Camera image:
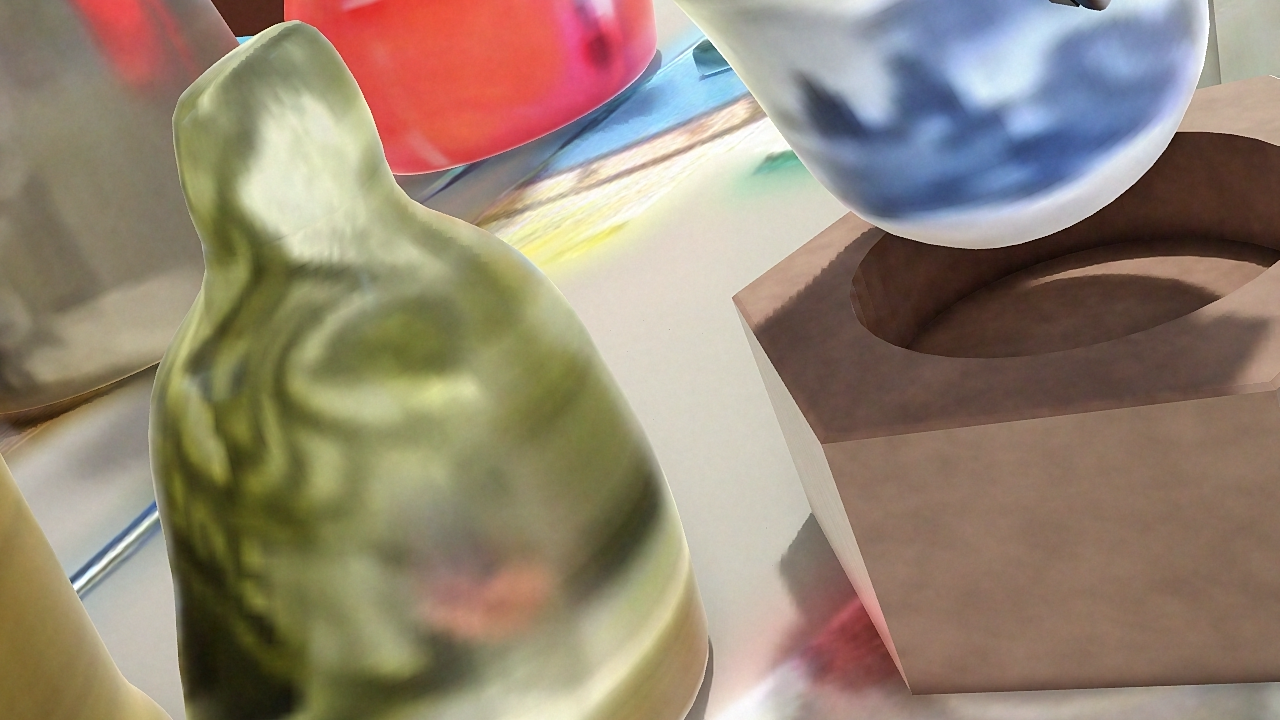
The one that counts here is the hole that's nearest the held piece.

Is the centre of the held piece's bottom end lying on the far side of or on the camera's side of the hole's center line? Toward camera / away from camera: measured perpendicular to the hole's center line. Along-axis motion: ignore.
far side
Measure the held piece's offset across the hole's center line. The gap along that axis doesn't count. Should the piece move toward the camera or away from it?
toward
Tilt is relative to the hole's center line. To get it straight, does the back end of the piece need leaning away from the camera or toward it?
Away from the camera
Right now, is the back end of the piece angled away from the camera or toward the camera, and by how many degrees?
Toward the camera, 15 degrees
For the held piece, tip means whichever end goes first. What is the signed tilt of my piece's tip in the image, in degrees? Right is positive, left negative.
11°
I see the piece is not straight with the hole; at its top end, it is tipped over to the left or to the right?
It is tipped to the left.
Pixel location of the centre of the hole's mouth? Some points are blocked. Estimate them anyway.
[1070, 234]
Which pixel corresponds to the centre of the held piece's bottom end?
[1041, 145]
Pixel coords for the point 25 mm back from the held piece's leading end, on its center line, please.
[966, 13]
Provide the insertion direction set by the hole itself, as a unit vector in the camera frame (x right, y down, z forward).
[0.35, 0.84, 0.41]
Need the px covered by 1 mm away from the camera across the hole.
3.1
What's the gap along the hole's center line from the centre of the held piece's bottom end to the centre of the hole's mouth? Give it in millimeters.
8 mm
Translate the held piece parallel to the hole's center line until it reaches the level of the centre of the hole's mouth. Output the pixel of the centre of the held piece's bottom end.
[1054, 196]
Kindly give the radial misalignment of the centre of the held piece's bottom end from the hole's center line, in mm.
14 mm
